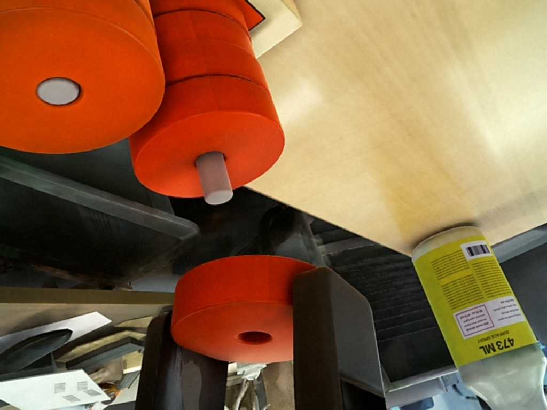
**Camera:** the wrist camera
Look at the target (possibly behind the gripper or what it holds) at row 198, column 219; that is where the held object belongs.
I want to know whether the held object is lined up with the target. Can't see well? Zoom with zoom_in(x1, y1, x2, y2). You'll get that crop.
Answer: zoom_in(90, 130, 370, 410)
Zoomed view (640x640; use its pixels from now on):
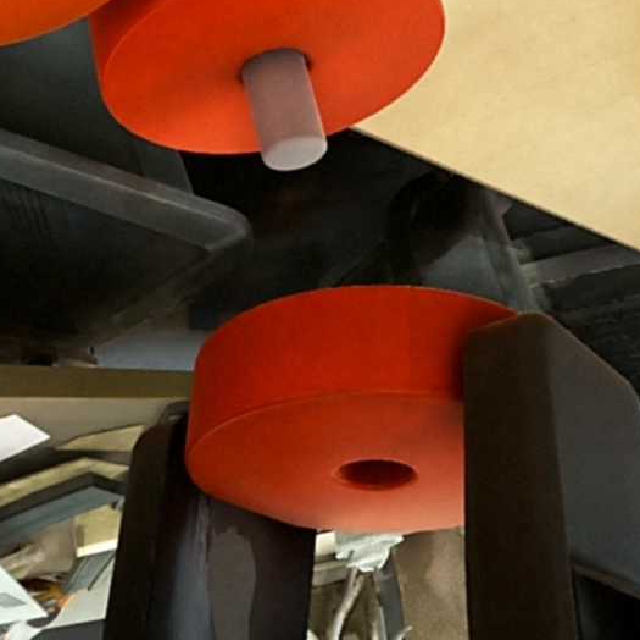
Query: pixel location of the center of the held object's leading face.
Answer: (381, 374)
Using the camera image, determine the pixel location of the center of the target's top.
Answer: (295, 156)
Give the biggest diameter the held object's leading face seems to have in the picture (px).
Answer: 370 px
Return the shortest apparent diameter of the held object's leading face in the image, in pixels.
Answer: 161 px
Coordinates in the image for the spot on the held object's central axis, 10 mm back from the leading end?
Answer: (381, 471)
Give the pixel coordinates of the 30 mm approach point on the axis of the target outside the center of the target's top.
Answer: (367, 441)
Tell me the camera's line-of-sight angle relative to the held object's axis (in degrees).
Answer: 65°
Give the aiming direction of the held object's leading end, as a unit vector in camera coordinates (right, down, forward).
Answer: [-0.01, -0.82, 0.58]
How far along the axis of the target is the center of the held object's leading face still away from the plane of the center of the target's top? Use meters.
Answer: 0.022 m
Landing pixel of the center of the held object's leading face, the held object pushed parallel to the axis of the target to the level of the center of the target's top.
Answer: (329, 178)
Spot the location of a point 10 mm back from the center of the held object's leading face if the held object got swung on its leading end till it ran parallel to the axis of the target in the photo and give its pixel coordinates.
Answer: (408, 472)
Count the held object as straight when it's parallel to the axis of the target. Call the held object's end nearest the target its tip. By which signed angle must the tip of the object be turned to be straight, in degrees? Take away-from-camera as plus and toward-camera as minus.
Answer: -11°
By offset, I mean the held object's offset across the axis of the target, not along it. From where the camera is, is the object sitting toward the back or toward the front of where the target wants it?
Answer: back
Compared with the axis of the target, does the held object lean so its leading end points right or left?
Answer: Right
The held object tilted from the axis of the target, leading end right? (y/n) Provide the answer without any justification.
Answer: Yes
